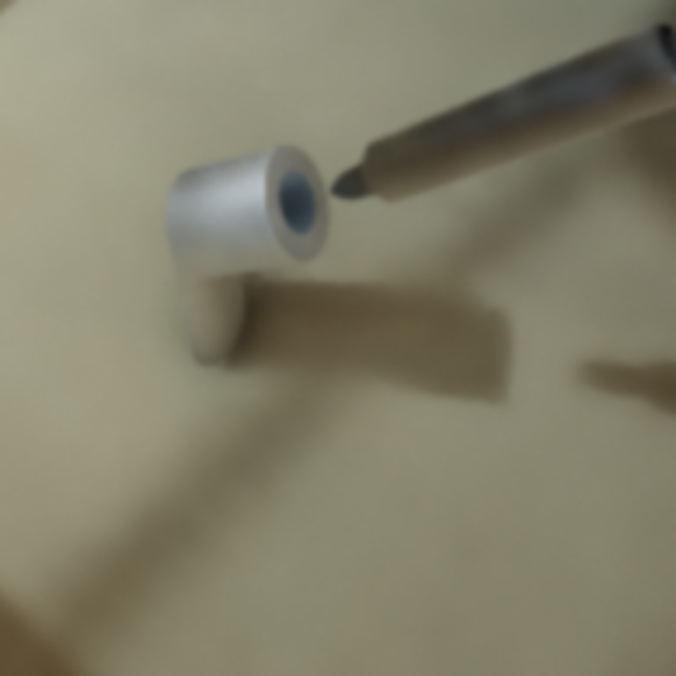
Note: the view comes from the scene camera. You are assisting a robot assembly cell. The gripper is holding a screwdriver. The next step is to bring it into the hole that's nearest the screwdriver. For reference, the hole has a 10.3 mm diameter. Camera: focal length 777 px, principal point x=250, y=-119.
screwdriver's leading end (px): x=332, y=191
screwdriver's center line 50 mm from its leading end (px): x=612, y=84
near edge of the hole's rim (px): x=280, y=205
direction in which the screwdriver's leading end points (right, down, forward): [-0.64, 0.50, 0.58]
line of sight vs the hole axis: 55°
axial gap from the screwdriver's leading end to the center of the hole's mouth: 8.3 mm
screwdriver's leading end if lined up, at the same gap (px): x=338, y=193
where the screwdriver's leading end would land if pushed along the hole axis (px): x=291, y=200
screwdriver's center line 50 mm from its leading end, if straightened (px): x=650, y=126
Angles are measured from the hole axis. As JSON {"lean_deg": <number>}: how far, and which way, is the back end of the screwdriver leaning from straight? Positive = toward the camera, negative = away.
{"lean_deg": 9}
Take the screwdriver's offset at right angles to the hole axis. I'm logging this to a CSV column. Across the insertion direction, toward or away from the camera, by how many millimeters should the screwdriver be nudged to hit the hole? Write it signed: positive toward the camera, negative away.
-1.6
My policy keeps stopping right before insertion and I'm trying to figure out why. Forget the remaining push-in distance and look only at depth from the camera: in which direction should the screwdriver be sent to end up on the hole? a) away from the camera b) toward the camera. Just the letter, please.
a
